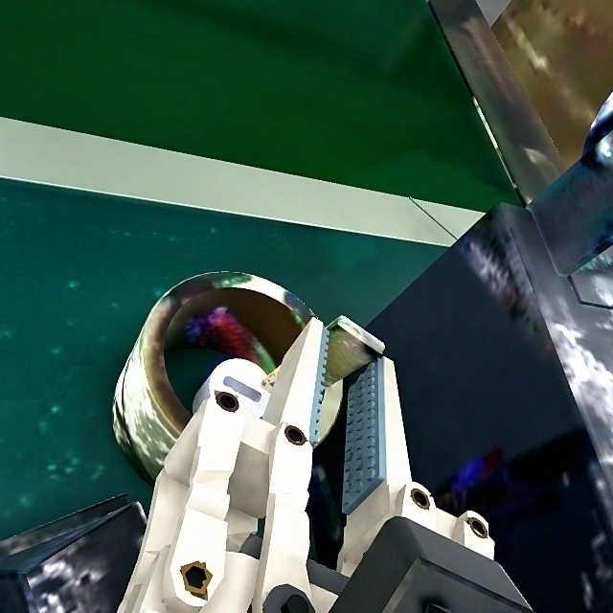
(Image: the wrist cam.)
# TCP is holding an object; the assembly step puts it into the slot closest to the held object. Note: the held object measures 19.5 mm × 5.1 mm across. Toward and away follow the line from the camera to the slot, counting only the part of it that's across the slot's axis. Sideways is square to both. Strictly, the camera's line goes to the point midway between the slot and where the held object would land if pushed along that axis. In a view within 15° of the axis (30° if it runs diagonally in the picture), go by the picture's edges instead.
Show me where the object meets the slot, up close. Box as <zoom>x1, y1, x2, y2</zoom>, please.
<zoom>160, 300, 370, 510</zoom>
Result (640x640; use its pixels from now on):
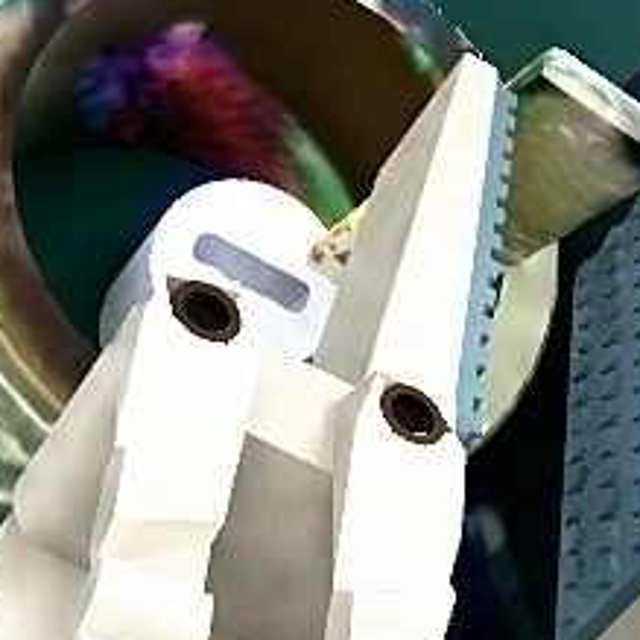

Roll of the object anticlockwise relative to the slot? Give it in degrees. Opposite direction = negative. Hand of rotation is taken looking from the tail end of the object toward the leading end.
-5.0

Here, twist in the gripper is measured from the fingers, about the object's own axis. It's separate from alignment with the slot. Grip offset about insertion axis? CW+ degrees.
+6.6°

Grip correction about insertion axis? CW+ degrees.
-6.6°

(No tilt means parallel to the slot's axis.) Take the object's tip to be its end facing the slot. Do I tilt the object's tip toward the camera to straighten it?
Yes.

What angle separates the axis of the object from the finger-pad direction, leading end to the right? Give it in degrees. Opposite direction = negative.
0.4

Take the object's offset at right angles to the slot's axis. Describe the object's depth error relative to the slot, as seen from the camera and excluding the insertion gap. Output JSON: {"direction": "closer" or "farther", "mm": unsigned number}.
{"direction": "closer", "mm": 1.2}

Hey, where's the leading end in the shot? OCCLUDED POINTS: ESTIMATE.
(361, 287)

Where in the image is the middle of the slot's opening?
(251, 272)

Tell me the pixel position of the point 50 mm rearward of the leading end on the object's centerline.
(500, 188)

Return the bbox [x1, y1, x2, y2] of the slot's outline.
[192, 231, 309, 312]

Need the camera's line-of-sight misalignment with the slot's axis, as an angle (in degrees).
31.6°

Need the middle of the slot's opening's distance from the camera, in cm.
28.2 cm

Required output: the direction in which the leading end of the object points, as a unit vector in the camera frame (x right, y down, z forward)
[-0.39, 0.38, 0.84]

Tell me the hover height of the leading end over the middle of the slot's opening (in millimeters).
20.0 mm

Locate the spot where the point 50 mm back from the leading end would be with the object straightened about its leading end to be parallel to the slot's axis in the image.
(518, 133)

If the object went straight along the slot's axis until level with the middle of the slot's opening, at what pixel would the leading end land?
(310, 337)

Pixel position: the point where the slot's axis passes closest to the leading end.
(298, 218)

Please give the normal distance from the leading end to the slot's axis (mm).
13.9 mm
